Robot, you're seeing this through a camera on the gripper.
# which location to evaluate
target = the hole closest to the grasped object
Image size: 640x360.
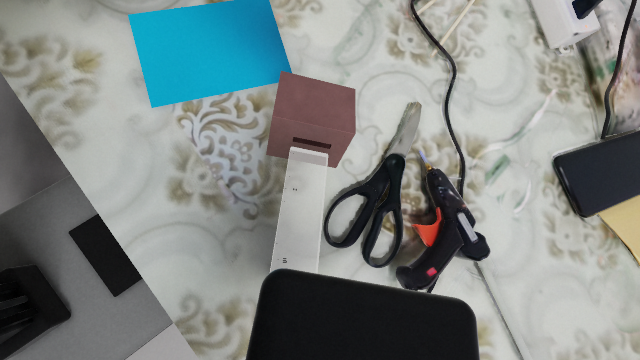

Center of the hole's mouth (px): (312, 143)
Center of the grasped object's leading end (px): (309, 151)
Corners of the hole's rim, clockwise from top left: (293, 136), (331, 144), (329, 149), (292, 141)
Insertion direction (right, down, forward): [0.06, -0.86, 0.51]
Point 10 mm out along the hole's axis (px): (311, 153)
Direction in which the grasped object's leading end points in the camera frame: [0.09, -0.88, 0.46]
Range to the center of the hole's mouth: 23.7 cm
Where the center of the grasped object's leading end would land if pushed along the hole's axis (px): (310, 143)
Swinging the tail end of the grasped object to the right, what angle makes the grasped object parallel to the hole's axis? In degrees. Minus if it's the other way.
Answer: 1.4
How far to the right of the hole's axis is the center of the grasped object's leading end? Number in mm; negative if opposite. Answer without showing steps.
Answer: -1.6
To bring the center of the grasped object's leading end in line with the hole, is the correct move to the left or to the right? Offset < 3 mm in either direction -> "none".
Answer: none
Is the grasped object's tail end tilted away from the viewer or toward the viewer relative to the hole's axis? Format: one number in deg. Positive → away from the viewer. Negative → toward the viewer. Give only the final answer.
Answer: 3.5
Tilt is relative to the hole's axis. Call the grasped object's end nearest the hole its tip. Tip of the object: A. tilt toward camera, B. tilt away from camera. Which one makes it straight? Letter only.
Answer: B
